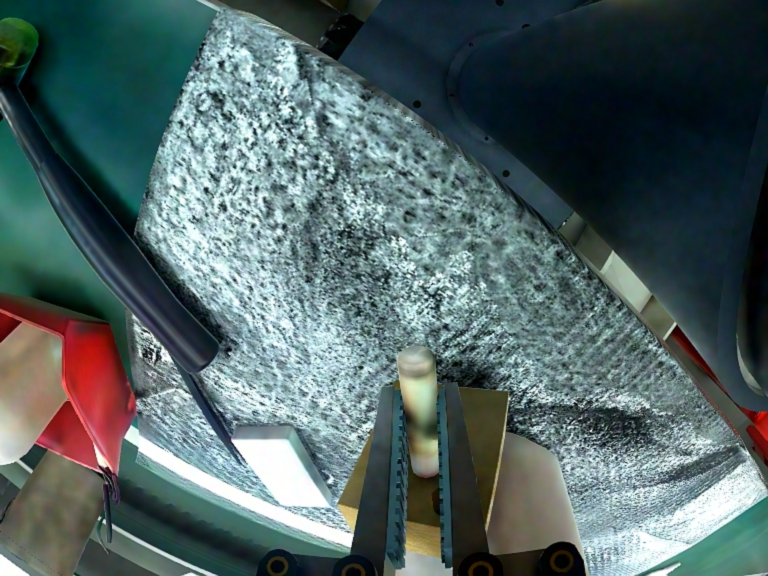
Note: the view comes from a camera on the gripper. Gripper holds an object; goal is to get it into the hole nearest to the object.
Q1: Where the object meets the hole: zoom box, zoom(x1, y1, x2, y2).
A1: zoom(330, 370, 520, 560)
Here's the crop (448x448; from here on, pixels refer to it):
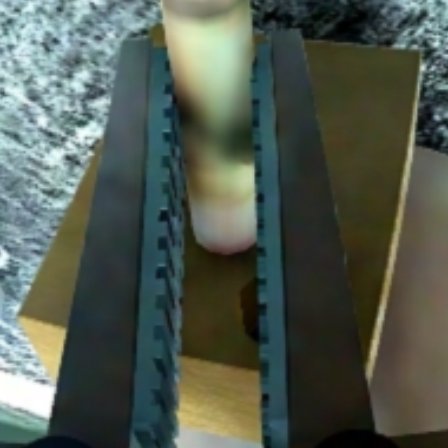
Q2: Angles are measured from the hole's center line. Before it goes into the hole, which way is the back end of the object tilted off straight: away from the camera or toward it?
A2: The back end is tilted 4° away from the camera.
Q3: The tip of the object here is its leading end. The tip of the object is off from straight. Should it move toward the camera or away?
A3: away
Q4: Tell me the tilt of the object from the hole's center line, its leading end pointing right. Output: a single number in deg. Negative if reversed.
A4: -1
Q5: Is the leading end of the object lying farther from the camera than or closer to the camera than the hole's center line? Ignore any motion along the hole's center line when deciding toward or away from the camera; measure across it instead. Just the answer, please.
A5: farther
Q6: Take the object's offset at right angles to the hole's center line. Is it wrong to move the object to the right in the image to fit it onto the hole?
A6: No
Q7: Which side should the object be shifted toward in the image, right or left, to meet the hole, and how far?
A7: Right, 7.1 mm
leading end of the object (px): [228, 230]
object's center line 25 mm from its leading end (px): [219, 141]
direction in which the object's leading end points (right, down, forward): [0.13, 0.89, 0.44]
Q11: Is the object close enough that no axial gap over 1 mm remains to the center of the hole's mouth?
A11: yes
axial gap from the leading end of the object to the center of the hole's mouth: 0.4 mm
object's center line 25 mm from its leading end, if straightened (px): [217, 149]
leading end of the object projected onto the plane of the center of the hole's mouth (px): [228, 231]
